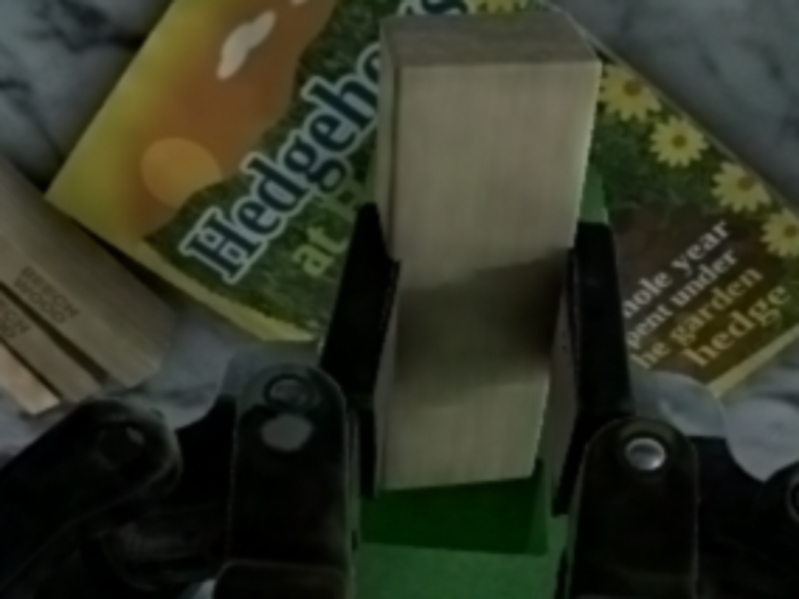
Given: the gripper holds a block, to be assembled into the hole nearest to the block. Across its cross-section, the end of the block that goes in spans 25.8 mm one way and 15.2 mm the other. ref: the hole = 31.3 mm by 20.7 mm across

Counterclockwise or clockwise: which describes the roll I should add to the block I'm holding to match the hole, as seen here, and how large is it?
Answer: Clockwise, 12°.
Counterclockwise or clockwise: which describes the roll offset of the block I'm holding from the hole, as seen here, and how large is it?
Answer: Counterclockwise, 12°.
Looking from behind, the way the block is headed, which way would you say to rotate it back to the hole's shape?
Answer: Clockwise.
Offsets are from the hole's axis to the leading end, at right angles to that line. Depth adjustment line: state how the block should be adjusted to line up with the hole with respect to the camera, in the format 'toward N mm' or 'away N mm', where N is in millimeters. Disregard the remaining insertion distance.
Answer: toward 9.6 mm
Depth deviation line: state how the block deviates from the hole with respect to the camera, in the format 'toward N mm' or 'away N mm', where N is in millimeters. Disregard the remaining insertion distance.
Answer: away 9.6 mm
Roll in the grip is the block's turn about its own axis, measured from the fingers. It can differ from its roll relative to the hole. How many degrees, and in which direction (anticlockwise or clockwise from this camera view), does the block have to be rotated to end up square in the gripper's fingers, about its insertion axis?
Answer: 13°, clockwise
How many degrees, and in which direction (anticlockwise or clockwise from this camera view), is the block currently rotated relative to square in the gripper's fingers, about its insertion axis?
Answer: 13°, anticlockwise
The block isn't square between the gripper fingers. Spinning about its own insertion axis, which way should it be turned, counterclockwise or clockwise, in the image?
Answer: clockwise
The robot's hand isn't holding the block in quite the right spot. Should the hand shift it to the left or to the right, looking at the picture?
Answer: It should shift it to the right.
